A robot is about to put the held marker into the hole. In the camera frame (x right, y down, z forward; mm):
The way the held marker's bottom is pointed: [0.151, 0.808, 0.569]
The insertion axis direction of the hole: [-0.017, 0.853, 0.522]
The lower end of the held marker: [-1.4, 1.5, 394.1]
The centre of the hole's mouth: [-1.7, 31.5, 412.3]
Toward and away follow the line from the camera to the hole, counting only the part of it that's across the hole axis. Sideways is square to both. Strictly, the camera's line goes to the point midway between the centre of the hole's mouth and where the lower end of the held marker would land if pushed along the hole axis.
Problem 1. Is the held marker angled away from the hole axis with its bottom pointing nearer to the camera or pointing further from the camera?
Further
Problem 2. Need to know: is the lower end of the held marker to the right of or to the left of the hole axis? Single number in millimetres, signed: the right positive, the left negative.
-0.3
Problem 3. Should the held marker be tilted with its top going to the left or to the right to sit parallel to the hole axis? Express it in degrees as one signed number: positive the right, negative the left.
10
